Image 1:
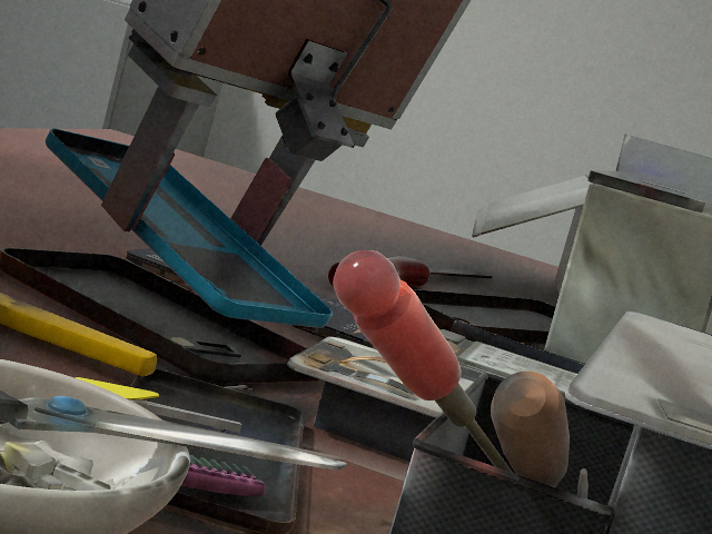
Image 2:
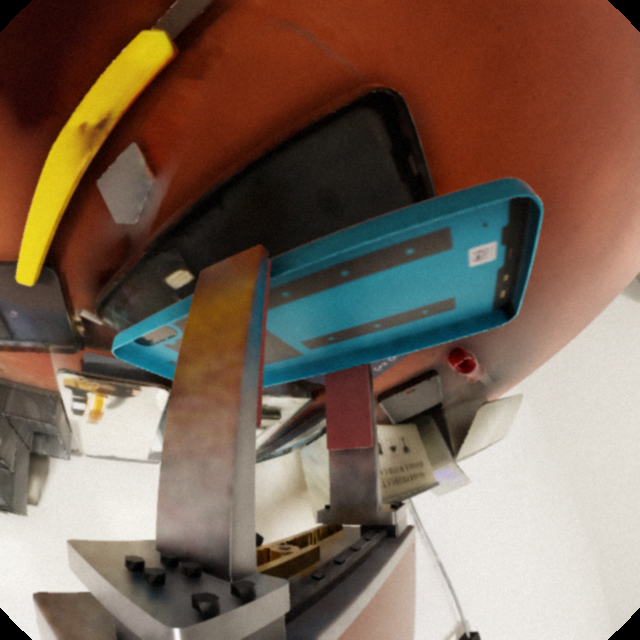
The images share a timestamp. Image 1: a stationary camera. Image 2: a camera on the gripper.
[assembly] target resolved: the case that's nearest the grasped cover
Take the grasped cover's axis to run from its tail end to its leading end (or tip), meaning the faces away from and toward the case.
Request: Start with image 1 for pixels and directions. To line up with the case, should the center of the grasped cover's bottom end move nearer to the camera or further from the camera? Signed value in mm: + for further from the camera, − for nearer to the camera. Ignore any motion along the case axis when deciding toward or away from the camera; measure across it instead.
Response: -12.7
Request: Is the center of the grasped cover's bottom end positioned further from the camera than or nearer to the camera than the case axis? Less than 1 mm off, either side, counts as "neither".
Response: Further
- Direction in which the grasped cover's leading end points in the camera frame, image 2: [-0.08, -0.87, 0.49]
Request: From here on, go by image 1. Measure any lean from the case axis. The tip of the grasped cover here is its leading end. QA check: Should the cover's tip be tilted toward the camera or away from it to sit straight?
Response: The tip should be tilted 8° toward the camera.
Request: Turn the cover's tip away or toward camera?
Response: toward
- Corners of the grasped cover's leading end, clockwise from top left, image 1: (37, 140), (149, 165), (330, 331), (219, 318)
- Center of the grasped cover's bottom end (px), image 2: (306, 320)
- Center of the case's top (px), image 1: (159, 302)
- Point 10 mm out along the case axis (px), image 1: (164, 283)
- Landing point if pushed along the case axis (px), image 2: (288, 265)
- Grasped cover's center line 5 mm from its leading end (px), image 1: (184, 224)
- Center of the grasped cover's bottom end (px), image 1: (180, 233)
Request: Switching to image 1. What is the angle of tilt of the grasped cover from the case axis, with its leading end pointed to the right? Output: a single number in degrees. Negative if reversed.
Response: -12
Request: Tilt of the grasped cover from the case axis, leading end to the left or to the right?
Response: Left
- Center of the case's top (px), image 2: (261, 261)
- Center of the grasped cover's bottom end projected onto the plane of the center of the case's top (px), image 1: (163, 298)
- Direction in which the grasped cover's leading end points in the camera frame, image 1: [-0.47, 0.84, 0.27]
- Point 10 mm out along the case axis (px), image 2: (265, 276)
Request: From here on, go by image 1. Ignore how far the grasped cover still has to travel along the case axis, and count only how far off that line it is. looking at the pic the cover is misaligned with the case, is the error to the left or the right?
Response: to the right
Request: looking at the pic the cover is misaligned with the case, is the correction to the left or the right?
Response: to the left
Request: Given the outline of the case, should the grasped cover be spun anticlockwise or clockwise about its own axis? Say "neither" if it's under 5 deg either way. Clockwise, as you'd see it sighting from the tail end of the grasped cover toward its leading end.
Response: neither
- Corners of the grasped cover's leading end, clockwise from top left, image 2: (109, 335), (528, 167), (508, 304), (218, 382)
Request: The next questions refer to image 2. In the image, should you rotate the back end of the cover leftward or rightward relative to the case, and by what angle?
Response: Rightward, 12°
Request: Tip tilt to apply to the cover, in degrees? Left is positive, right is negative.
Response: +12°
